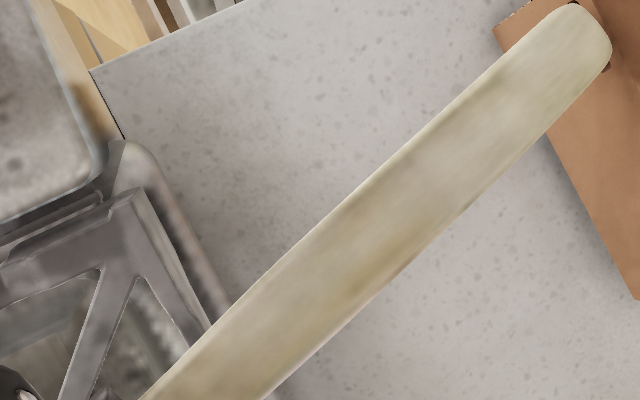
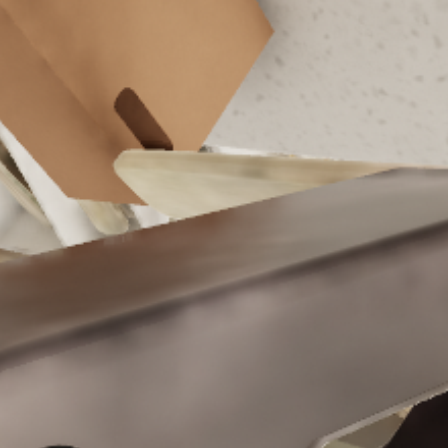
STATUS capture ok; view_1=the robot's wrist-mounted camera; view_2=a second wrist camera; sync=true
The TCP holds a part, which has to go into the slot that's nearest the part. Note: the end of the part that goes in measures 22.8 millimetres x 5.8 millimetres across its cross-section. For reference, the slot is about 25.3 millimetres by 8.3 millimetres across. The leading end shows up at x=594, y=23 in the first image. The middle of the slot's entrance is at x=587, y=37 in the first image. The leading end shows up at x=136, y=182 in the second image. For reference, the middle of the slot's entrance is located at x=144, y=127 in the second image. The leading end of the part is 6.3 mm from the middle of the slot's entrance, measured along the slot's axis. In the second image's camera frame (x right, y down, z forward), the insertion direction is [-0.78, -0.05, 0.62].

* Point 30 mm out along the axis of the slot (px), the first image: x=508, y=81
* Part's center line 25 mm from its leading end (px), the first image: x=540, y=75
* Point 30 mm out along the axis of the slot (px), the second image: x=230, y=130
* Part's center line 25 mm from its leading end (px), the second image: x=187, y=187
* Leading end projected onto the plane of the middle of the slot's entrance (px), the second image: x=119, y=181
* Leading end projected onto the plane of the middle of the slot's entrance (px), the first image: x=612, y=13
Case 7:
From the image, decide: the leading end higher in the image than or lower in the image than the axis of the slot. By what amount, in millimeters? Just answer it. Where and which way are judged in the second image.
14 mm lower
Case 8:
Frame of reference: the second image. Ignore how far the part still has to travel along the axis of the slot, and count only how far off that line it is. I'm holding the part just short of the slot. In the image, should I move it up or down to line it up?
up
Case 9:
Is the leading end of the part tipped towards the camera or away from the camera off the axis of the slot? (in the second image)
Away
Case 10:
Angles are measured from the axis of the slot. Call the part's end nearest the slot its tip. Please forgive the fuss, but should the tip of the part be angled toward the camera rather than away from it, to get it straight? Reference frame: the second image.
Yes
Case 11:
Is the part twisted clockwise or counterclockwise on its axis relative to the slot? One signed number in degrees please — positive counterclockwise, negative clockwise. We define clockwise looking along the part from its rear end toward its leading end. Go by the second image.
+1
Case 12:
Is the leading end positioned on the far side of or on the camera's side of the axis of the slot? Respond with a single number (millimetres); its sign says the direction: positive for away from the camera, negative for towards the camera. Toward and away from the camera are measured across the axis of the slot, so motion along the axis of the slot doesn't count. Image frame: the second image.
-8
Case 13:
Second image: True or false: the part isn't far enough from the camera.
True
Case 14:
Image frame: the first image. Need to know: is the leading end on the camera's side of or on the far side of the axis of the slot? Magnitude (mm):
16 mm to the camera's side
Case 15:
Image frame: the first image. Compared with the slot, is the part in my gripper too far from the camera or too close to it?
It's too close to the camera.
